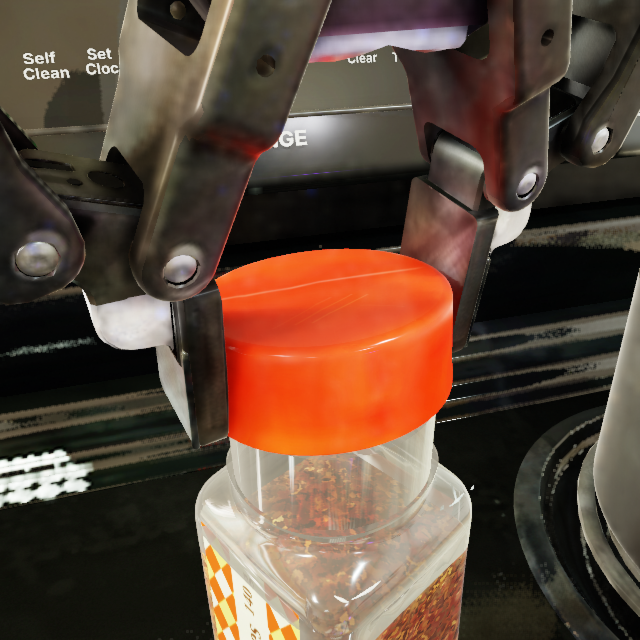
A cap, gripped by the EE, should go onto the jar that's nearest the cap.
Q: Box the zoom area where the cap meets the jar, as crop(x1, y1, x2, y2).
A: crop(100, 250, 470, 620)
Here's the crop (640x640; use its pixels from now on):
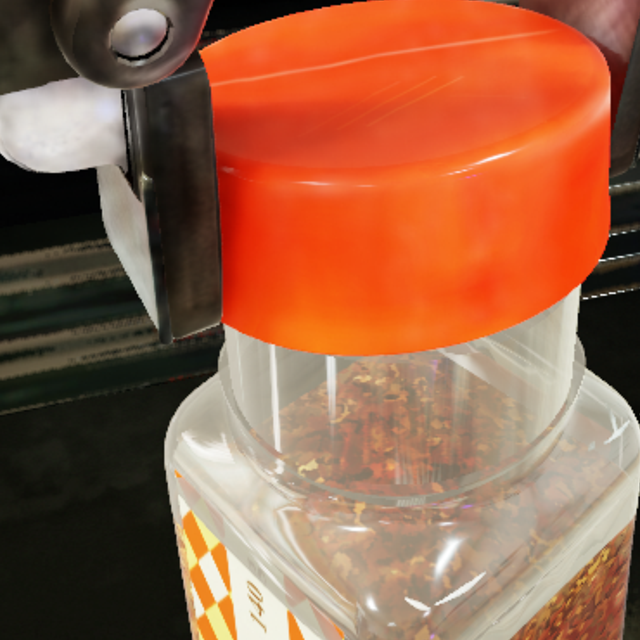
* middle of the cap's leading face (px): (391, 224)
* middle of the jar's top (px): (398, 239)
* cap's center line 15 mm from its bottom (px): (381, 120)
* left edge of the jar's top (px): (215, 243)
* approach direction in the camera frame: [0.03, 0.89, 0.46]
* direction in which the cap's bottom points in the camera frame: [0.08, 0.90, 0.42]
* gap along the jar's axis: 6.1 mm
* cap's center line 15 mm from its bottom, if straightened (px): (388, 122)
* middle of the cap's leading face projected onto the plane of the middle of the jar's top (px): (392, 262)
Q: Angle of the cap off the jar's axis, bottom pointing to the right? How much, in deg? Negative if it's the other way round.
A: 3
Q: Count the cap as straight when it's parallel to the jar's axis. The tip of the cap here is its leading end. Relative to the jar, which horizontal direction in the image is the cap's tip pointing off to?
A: Right
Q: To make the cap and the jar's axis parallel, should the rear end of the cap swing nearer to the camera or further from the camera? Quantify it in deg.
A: 2 degrees nearer
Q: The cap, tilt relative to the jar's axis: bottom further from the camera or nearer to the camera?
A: nearer
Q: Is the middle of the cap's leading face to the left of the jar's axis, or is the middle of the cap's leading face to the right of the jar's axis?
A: left
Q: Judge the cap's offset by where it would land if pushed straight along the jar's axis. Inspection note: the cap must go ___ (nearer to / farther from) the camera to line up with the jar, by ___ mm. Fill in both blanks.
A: Farther from, 5.6 mm
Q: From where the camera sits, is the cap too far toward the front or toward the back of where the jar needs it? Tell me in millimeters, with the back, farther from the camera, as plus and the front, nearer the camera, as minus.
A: -5.6 mm
